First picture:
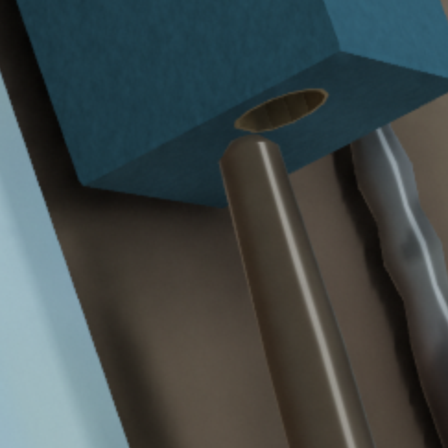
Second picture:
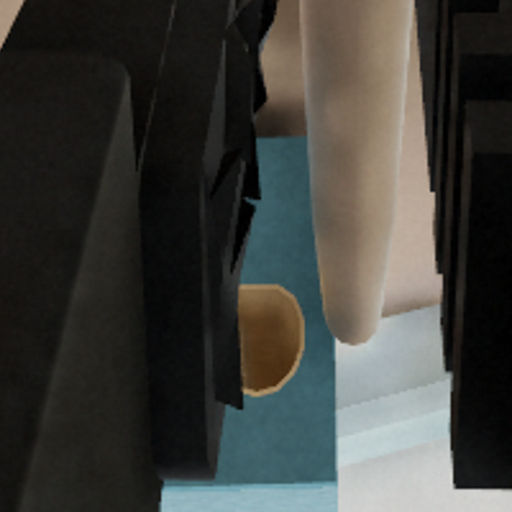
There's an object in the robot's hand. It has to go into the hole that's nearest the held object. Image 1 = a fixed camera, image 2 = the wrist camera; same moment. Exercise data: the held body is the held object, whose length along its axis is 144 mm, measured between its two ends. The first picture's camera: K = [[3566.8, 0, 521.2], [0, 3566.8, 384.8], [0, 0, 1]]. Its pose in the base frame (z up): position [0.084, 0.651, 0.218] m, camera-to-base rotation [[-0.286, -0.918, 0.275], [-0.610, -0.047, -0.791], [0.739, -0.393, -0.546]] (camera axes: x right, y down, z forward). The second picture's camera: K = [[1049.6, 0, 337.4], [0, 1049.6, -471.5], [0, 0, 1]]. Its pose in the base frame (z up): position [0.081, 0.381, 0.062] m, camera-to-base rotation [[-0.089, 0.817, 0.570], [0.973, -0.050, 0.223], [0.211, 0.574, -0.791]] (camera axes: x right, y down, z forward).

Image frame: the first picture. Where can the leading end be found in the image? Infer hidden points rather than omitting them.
(244, 139)
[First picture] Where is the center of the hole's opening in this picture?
(282, 111)
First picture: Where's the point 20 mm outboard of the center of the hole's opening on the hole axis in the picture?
(350, 299)
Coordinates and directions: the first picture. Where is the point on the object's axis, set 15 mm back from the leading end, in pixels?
(286, 289)
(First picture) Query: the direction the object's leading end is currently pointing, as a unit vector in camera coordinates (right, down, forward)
[-0.27, -0.95, 0.17]
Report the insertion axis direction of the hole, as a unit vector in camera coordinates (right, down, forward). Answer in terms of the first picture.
[-0.34, -0.92, 0.20]
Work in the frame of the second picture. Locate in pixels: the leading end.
(352, 317)
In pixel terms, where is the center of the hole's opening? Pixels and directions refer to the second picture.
(257, 335)
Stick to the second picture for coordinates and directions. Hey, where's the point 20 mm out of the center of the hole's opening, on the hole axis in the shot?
(246, 256)
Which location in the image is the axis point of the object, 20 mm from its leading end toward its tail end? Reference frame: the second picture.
(353, 214)
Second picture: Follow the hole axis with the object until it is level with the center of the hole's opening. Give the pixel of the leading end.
(352, 331)
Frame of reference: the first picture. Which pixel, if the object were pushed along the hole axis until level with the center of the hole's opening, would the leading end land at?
(230, 101)
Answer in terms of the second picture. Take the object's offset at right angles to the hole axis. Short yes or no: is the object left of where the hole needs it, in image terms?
No
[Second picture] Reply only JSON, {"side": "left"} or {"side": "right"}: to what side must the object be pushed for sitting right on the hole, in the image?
{"side": "left"}
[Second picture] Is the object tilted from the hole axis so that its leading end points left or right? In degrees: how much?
0°
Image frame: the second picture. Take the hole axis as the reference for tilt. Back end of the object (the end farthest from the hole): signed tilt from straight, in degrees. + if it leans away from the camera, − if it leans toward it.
5°
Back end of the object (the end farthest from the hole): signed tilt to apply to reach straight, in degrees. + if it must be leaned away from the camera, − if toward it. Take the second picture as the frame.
-5°
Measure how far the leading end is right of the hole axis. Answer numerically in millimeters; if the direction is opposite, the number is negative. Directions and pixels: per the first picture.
-4.3
